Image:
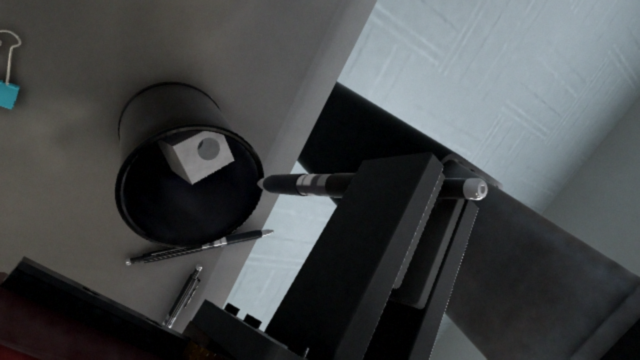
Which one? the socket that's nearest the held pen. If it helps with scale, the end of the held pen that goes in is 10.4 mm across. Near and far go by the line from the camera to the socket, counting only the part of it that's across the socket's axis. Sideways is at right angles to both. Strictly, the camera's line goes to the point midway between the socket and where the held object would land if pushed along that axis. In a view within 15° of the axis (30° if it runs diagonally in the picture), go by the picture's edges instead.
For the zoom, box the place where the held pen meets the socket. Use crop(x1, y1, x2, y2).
crop(170, 90, 320, 240)
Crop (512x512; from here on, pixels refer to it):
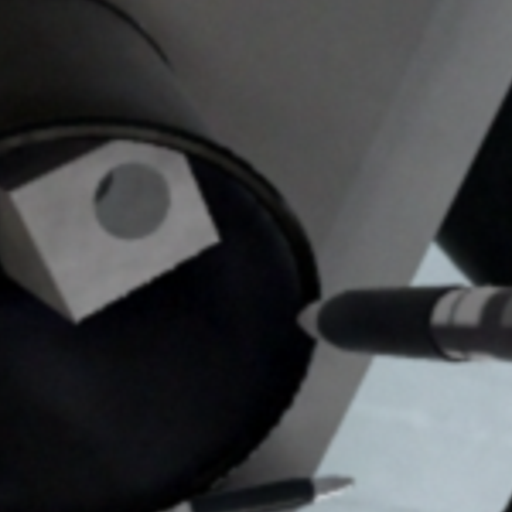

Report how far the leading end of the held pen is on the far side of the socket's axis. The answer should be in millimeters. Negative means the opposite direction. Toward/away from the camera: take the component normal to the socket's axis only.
12.7

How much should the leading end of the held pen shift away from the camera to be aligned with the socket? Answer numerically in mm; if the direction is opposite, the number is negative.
-12.7

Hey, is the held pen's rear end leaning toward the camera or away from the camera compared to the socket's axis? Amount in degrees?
13° toward

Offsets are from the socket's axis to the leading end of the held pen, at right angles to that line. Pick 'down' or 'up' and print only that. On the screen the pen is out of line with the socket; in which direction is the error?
down

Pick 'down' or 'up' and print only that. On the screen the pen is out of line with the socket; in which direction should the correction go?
up

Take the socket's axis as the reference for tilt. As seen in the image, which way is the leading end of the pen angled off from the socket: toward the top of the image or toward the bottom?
bottom
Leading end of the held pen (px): (303,319)
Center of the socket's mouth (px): (132,201)
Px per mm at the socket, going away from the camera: 4.7
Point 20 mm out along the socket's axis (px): (177,223)
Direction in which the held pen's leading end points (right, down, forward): [-0.56, 0.00, 0.83]
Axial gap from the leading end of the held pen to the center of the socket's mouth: 51.8 mm
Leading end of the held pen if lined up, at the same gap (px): (262,265)
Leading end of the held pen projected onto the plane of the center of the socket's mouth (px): (172,249)
